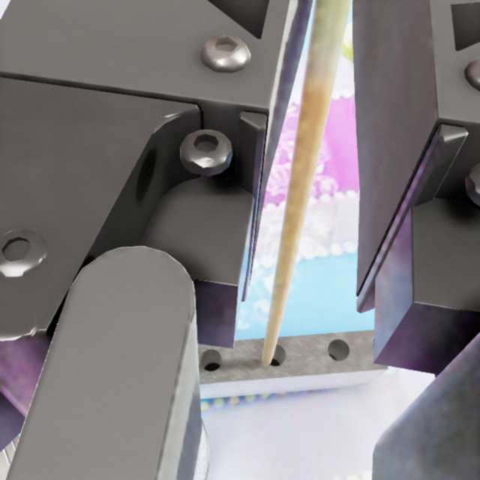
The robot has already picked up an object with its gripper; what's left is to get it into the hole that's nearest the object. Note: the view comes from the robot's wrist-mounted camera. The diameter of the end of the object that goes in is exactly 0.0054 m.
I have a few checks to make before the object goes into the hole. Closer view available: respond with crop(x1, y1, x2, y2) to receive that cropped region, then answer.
crop(210, 300, 310, 400)
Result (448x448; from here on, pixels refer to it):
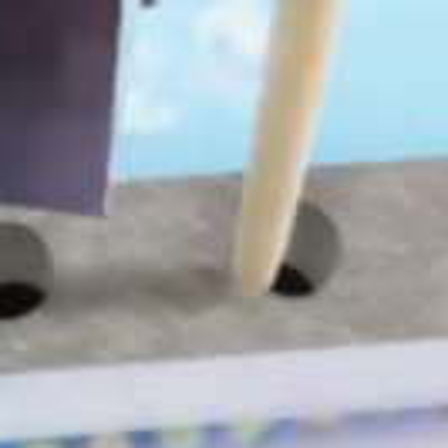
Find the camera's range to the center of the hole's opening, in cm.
27.9 cm
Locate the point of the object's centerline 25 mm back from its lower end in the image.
(267, 196)
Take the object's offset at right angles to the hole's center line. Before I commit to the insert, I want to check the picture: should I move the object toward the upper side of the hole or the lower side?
Move it toward the upper side in the picture.
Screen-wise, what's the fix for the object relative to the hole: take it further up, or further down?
Take it further up on the screen.
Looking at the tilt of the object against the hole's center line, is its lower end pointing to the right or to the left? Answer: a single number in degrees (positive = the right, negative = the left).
0
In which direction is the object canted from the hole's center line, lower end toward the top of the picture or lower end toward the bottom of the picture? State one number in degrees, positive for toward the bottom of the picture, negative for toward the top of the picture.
7
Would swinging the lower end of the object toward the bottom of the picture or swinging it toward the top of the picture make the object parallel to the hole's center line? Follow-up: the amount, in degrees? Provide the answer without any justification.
up, 7°
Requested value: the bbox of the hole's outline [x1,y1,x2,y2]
[243, 198, 341, 297]
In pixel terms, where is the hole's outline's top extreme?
(291, 198)
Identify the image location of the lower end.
(253, 279)
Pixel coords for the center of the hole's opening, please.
(292, 247)
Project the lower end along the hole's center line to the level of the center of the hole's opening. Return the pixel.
(252, 282)
